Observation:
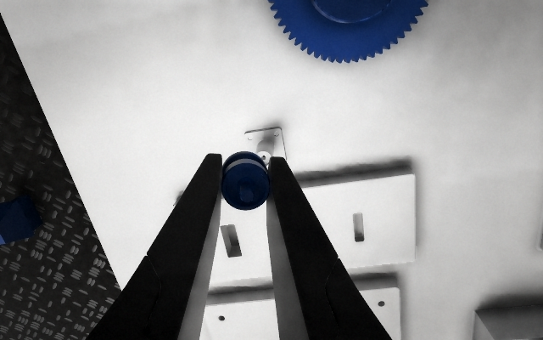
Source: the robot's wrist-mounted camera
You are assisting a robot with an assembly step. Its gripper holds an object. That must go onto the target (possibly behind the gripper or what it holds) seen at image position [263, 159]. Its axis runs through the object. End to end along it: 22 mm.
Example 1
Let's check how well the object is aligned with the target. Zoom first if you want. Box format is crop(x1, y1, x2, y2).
crop(150, 60, 350, 260)
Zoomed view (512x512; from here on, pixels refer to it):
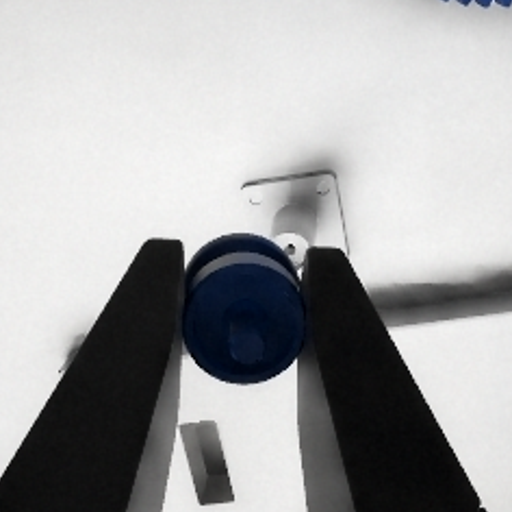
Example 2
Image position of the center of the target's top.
(289, 254)
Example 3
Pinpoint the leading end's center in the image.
(240, 290)
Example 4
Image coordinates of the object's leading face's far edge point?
(228, 346)
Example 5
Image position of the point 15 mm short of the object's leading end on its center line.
(245, 325)
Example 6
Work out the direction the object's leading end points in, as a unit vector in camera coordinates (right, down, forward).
[-0.11, -0.24, 0.96]
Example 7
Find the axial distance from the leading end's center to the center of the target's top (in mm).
36.1 mm
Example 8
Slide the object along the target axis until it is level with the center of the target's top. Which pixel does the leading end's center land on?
(268, 202)
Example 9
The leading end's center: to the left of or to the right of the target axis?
Left
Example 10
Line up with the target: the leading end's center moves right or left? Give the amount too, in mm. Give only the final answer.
Right, 5.5 mm
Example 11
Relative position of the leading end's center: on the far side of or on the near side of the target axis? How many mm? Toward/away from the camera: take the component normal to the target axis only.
Near side, 8.0 mm
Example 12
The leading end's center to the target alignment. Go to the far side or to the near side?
Far side
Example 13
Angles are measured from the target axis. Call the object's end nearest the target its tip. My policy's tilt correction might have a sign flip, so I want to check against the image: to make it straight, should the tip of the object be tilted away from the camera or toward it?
The tip should be tilted toward the camera.
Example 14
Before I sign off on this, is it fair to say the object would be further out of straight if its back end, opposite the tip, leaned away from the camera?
No
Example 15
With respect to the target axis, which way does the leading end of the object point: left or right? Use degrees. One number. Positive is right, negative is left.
-7
